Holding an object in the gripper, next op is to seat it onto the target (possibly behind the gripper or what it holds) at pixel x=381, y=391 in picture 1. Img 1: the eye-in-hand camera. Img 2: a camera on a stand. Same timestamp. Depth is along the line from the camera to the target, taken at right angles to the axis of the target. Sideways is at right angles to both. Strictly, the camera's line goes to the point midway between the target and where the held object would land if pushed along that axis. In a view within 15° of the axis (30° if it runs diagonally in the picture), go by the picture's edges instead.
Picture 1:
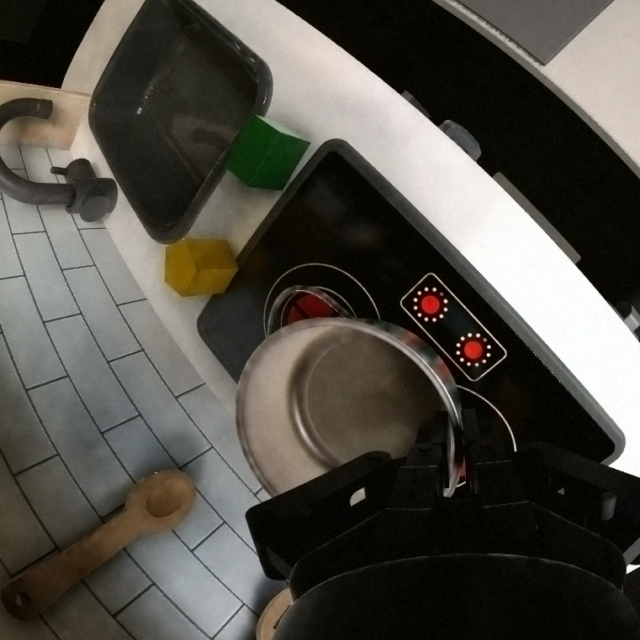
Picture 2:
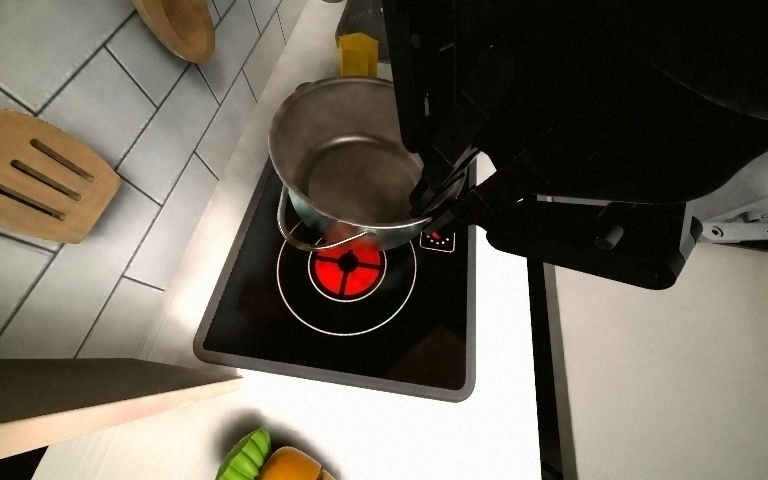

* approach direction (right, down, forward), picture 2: [-0.05, 0.40, 0.92]
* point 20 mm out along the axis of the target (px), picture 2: (365, 189)
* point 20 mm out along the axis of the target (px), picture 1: (370, 403)
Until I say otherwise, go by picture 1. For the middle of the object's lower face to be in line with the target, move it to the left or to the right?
left
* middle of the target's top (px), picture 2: (365, 203)
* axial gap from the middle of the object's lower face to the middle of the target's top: 21.3 mm
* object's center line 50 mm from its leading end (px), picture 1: (338, 439)
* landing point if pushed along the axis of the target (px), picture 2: (364, 204)
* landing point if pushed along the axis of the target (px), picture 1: (382, 394)
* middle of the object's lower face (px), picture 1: (371, 407)
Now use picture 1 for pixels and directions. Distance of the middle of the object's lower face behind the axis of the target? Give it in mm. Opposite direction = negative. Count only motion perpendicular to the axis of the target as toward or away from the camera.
0.9
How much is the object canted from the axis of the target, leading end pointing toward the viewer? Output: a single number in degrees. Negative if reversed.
-7
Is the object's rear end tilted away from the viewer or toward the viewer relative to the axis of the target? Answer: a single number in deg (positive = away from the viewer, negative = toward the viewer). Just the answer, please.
-7
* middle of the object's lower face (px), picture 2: (364, 190)
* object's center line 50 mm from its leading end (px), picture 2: (373, 143)
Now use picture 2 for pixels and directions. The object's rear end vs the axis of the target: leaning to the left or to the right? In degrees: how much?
right, 7 deg
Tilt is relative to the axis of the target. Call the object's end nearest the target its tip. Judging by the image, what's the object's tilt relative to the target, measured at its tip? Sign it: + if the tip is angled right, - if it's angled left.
-7°
